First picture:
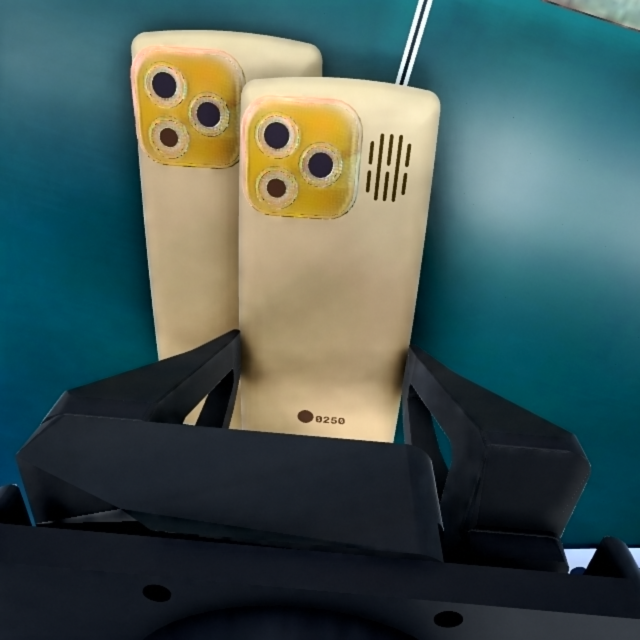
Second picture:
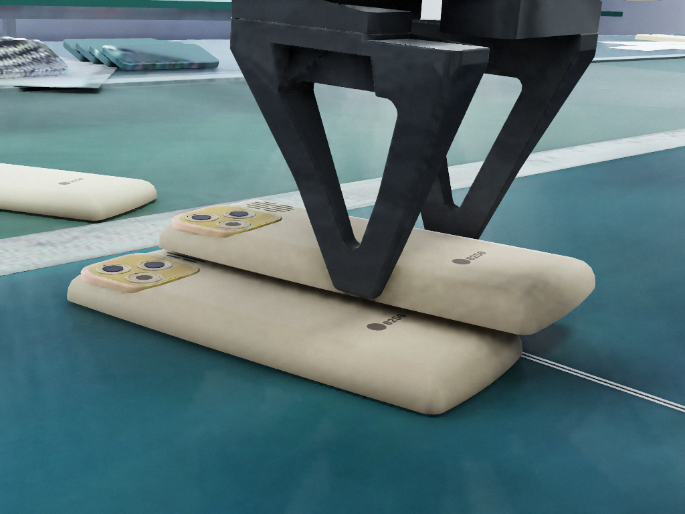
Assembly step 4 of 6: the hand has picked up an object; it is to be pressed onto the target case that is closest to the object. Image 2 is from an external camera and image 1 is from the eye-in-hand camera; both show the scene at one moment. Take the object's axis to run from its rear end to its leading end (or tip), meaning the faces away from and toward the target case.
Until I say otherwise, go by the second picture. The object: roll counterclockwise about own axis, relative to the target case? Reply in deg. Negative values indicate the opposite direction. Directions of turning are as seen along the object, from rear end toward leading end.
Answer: -1
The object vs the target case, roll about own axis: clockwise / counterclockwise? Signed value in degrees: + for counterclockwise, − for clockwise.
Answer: -1
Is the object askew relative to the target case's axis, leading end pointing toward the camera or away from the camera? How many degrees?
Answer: 0 degrees
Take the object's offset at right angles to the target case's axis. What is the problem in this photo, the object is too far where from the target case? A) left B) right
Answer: B
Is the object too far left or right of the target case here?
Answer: right
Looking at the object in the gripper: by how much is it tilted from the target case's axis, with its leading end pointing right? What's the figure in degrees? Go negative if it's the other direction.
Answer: 1
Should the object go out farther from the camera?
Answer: No
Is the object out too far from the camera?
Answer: Yes
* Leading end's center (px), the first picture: (325, 312)
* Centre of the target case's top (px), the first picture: (226, 274)
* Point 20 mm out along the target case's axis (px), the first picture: (212, 303)
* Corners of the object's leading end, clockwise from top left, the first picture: (233, 71), (449, 85), (388, 475), (243, 463)
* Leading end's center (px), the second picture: (365, 265)
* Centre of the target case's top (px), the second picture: (279, 293)
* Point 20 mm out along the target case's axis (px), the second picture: (281, 228)
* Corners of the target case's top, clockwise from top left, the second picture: (68, 270), (170, 240), (511, 319), (437, 370)
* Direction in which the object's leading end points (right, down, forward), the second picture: [-0.03, 0.96, 0.28]
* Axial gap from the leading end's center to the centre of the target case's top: 3.4 mm
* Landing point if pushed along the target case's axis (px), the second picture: (364, 275)
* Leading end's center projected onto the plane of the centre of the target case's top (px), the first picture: (326, 307)
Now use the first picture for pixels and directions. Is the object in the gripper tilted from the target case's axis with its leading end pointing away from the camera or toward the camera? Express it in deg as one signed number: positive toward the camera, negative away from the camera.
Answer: 0
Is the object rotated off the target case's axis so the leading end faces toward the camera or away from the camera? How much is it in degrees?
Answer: 0 degrees
